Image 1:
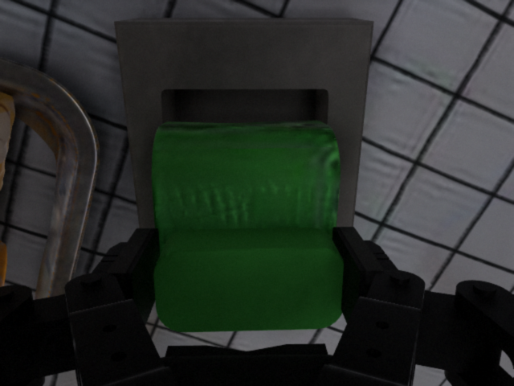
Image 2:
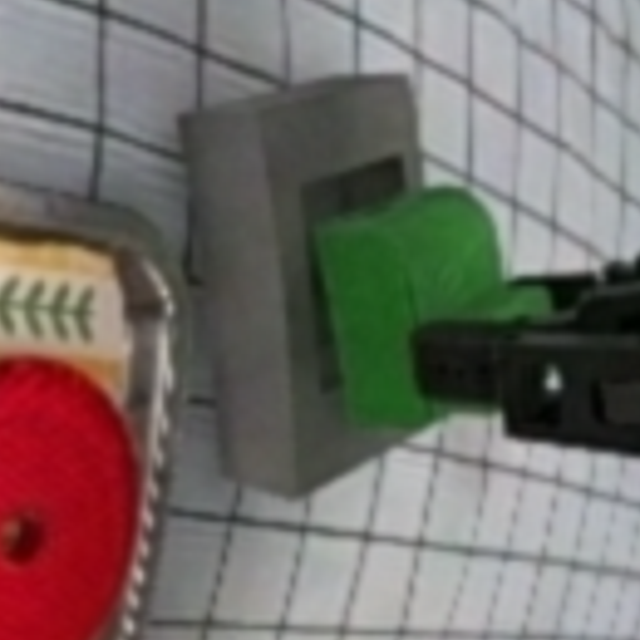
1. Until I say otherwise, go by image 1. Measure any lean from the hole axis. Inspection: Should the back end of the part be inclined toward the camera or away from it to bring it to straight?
The back end should be inclined 8° away from the camera.

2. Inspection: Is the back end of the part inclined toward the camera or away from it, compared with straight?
The back end is inclined 8° toward the camera.

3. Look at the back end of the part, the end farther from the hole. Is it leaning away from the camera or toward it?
Toward it

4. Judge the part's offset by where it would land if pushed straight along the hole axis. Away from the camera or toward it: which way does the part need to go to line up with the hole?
toward

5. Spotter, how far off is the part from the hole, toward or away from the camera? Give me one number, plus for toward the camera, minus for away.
-10.4 mm
